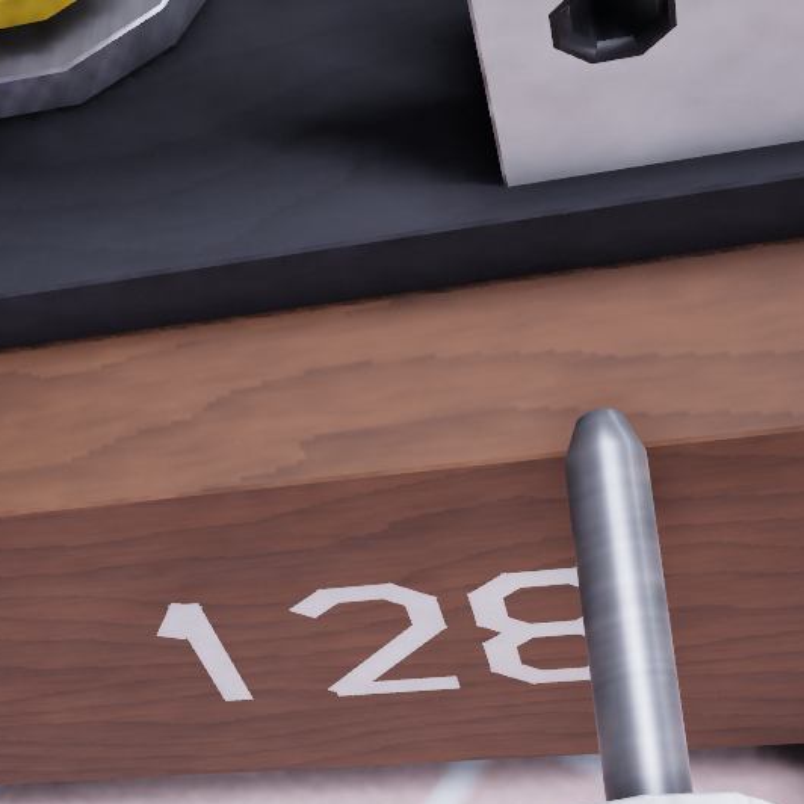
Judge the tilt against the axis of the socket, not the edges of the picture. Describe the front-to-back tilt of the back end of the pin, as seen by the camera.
Leaning away from the camera
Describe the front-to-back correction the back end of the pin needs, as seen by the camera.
Leaning toward the camera
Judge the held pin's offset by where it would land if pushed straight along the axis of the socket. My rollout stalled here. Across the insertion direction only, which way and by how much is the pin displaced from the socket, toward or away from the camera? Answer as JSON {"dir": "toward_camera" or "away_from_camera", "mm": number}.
{"dir": "away_from_camera", "mm": 3}
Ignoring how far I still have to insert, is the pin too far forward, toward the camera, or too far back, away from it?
It's too far back.
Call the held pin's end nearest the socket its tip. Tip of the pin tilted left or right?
Left
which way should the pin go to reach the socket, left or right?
right
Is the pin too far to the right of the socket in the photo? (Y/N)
N
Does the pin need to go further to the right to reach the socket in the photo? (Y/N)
Y
